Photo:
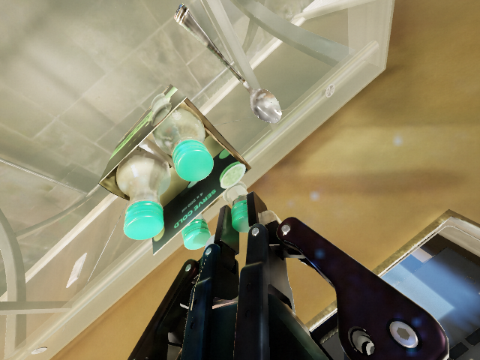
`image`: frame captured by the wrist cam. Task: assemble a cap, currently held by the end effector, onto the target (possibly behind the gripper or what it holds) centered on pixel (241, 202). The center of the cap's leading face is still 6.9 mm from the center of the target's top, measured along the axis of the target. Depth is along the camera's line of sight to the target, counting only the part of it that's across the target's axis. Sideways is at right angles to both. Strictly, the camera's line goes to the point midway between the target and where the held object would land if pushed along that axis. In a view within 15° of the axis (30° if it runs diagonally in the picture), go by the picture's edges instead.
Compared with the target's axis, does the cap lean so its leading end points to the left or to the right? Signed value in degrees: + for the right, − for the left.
+21
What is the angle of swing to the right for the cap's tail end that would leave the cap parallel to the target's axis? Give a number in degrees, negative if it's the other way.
+21
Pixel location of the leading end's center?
(245, 209)
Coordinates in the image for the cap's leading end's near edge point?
(239, 200)
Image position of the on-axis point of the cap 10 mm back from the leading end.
(246, 218)
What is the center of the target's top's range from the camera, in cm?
14.9 cm
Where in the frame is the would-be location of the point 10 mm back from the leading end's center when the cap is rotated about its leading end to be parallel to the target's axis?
(250, 217)
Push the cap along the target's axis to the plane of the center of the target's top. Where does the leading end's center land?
(241, 204)
